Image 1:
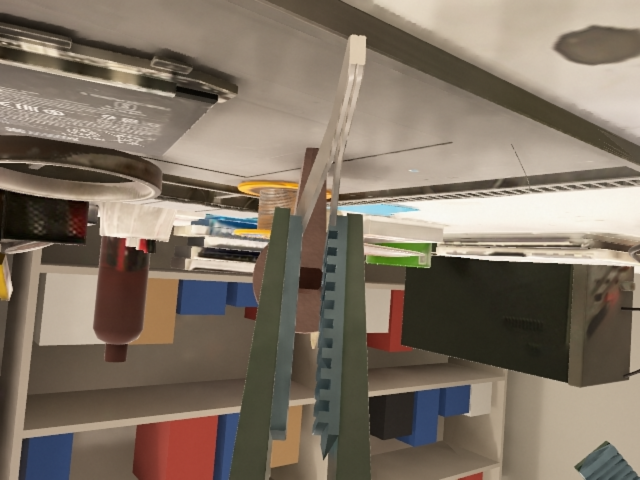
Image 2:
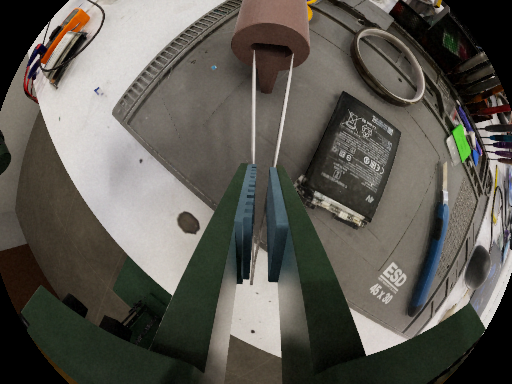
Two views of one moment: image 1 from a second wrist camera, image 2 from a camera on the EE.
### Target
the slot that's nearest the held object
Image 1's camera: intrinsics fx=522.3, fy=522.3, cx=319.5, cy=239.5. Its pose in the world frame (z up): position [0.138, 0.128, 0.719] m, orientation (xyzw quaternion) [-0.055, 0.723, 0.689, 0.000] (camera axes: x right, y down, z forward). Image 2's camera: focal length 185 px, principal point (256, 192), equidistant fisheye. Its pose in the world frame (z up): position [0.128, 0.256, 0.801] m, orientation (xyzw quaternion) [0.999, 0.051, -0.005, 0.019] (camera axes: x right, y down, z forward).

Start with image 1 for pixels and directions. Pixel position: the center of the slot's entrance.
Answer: (305, 280)

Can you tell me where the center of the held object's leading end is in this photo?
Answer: (300, 287)

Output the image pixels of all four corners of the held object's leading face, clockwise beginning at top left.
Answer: (274, 284), (326, 288), (326, 290), (274, 286)

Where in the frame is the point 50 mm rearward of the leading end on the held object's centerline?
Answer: (310, 247)

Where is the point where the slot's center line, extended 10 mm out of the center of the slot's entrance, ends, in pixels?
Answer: (307, 281)

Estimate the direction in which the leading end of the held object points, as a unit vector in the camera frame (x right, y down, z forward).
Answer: [-0.09, 0.31, 0.95]

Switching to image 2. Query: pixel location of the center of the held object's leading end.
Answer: (273, 51)

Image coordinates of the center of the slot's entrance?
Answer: (270, 50)

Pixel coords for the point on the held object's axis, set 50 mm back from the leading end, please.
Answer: (264, 149)

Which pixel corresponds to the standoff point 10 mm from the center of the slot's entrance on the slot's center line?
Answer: (268, 64)

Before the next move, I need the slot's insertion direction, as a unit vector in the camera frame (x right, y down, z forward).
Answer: [0.10, -0.99, -0.04]

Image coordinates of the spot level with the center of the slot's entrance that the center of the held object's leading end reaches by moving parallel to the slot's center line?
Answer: (274, 47)

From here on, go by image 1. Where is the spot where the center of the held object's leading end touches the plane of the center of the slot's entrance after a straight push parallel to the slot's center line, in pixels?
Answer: (300, 287)

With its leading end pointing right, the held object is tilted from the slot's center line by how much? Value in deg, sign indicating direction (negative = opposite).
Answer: -1

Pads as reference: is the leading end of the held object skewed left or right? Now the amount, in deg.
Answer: left, 2°

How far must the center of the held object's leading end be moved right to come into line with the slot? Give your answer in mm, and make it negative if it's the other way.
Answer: 2.0

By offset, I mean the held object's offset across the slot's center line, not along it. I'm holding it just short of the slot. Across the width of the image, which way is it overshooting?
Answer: To the left.

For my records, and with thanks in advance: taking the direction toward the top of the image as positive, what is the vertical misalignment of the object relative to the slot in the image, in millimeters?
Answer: -2.5 mm

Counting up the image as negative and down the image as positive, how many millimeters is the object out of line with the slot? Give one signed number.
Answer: +2.5 mm

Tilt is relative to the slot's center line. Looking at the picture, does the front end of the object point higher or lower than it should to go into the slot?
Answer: lower

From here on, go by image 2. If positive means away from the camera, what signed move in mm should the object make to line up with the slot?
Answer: +2.7 mm

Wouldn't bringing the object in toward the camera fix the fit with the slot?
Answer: No
